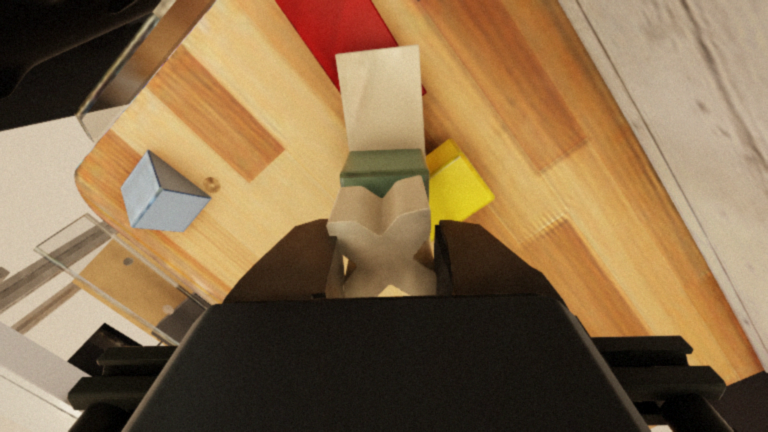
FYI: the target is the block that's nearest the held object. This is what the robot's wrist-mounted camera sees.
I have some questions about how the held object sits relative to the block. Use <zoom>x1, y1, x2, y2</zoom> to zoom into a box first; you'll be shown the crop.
<zoom>300, 100, 490, 290</zoom>
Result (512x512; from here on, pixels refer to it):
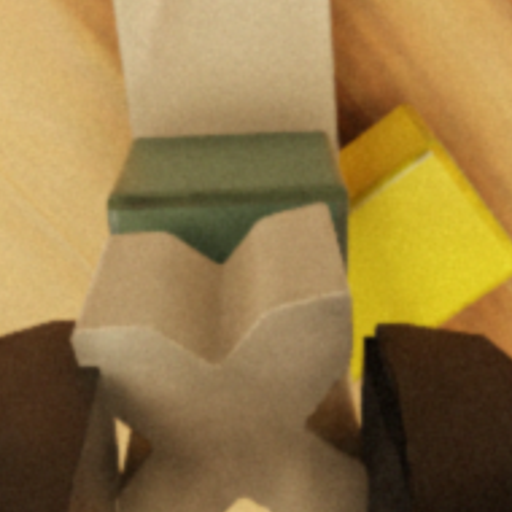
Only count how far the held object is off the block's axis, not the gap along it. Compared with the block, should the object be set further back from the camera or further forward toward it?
Further back
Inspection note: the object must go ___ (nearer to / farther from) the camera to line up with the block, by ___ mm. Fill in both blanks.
Farther from, 3 mm
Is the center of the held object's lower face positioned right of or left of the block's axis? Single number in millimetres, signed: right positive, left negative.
0
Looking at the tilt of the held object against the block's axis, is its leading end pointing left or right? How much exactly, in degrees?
0°
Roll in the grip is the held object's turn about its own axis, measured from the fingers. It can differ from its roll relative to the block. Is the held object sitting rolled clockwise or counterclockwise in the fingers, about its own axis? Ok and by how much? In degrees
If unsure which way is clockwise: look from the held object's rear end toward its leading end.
counterclockwise, 7°
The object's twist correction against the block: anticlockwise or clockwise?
The twist correction is clockwise.
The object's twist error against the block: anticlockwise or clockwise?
The twist error is anticlockwise.
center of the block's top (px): (231, 308)
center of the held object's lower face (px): (232, 320)
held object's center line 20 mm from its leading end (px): (230, 410)
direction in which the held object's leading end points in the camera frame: [0.01, -0.42, 0.91]
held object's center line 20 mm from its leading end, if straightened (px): (232, 411)
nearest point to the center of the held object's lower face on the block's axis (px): (231, 344)
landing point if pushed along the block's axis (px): (232, 286)
